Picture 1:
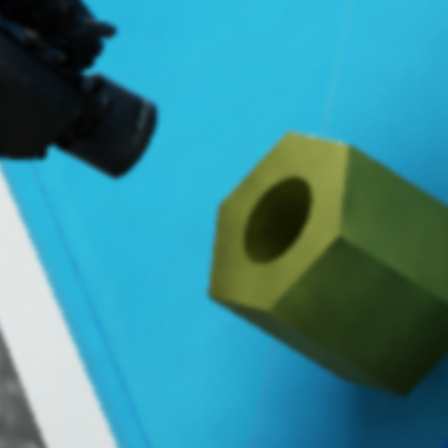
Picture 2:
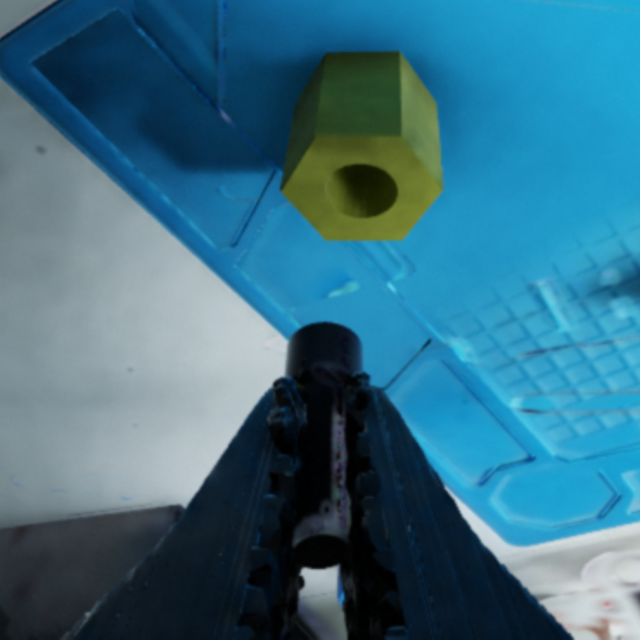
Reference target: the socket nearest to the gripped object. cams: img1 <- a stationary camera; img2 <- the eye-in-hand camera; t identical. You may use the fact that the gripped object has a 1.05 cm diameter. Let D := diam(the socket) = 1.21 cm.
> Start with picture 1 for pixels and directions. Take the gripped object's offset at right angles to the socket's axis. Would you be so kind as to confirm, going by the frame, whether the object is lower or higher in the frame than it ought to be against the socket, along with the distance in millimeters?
Lower, 1 mm
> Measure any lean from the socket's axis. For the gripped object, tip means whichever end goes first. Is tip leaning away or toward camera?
toward
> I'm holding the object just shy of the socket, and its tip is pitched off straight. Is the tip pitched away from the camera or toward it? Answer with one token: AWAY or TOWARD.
TOWARD
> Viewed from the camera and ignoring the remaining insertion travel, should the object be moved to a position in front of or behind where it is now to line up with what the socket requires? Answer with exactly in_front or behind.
behind
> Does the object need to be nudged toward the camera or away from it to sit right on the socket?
Away from it
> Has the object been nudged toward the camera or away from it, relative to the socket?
Toward it
